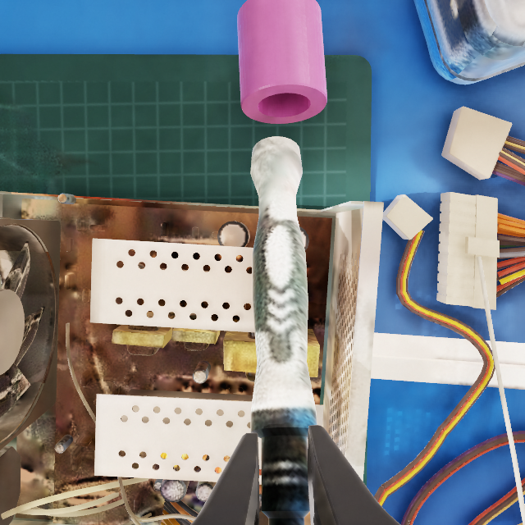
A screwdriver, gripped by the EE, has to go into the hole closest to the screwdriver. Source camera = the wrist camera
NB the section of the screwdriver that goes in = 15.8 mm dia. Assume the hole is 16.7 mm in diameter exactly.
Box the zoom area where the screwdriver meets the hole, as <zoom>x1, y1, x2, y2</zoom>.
<zoom>80, 60, 390, 370</zoom>
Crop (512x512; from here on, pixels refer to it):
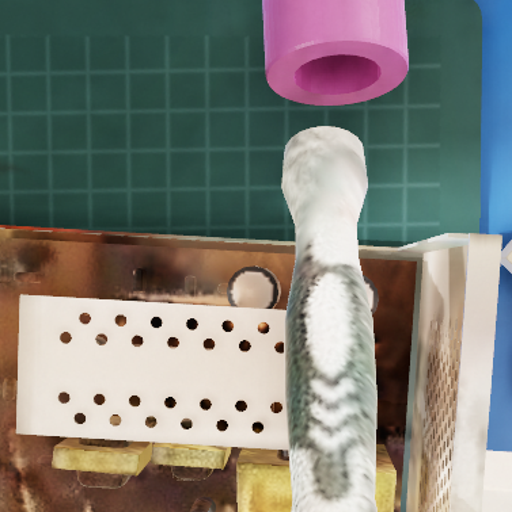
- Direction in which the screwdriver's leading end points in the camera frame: [-0.01, -0.90, 0.44]
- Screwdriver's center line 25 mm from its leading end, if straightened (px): (331, 278)
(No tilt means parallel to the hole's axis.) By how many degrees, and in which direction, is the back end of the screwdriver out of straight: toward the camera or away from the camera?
18°, toward the camera
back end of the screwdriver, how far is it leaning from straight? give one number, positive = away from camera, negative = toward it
-18°
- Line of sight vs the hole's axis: 64°
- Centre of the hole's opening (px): (337, 75)
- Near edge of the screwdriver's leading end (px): (322, 123)
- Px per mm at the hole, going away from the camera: 2.4
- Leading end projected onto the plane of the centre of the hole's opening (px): (319, 77)
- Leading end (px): (323, 149)
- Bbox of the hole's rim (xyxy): [293, 54, 381, 94]
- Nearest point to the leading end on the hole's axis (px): (341, 148)
